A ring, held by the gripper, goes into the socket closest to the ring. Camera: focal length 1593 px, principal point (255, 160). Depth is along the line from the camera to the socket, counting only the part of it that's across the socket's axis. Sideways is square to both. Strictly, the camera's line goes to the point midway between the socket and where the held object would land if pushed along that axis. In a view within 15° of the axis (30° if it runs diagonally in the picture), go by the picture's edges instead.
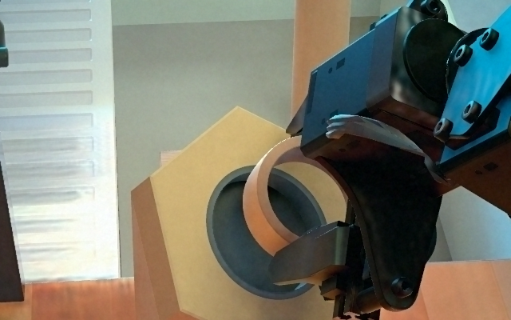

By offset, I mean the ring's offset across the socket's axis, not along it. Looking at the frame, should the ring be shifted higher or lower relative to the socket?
Lower
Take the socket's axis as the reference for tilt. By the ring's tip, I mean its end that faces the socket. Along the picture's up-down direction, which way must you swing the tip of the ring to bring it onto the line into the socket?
Upward
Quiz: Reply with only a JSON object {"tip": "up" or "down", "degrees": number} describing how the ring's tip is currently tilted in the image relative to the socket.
{"tip": "down", "degrees": 5}
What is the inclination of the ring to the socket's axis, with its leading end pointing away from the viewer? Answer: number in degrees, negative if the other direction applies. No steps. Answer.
+9
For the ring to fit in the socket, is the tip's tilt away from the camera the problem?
Yes
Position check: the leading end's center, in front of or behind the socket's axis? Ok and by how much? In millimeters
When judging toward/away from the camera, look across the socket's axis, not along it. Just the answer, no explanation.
Behind, 8.8 mm
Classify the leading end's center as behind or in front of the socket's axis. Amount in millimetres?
Behind, 8.8 mm
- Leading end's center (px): (300, 208)
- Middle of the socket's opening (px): (269, 231)
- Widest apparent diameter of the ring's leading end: 123 px
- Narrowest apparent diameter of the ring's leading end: 108 px
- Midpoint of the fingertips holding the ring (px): (302, 208)
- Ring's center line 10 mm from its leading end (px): (310, 198)
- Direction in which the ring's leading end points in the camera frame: [-0.31, 0.35, 0.88]
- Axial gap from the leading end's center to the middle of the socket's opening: 9.5 mm
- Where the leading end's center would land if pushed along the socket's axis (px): (286, 217)
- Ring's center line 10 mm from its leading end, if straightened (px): (315, 198)
